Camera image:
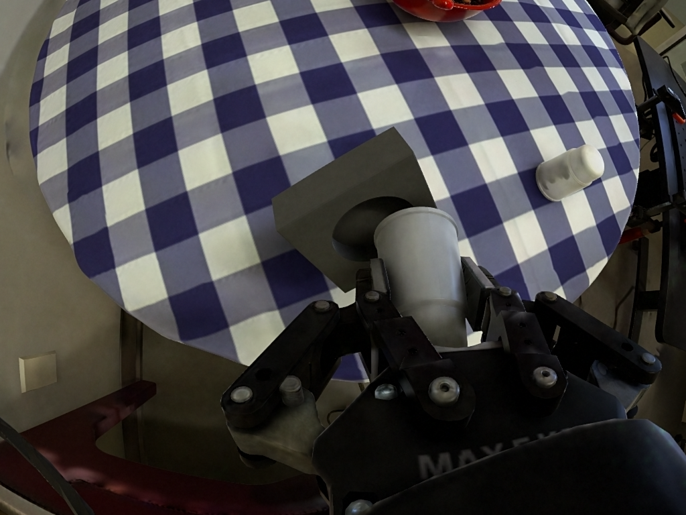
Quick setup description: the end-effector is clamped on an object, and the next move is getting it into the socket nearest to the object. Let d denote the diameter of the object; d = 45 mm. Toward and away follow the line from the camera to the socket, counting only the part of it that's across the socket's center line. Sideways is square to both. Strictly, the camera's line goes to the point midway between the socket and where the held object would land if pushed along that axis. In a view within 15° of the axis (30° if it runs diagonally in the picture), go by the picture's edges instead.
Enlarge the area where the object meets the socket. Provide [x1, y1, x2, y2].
[240, 110, 530, 400]
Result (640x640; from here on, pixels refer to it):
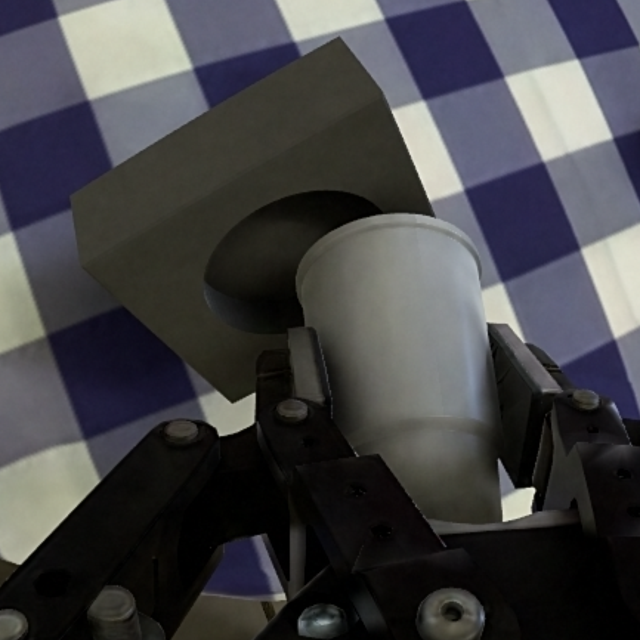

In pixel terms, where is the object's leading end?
[388, 276]

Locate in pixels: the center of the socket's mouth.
[300, 268]

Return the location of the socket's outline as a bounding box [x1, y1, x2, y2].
[203, 190, 392, 334]

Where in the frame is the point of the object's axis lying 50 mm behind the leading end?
[413, 468]

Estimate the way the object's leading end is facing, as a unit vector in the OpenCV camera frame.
[0.01, -0.82, 0.57]

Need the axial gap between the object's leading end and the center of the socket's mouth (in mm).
8.8 mm

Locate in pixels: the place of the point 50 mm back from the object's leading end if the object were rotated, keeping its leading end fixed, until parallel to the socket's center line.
[477, 449]

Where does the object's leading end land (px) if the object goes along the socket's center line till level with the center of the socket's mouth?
[375, 251]

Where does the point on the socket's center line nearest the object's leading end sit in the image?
[312, 294]

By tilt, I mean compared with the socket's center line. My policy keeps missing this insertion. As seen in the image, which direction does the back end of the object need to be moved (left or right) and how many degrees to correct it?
Right, 16 degrees

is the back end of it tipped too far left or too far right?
left

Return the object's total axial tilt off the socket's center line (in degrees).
16°
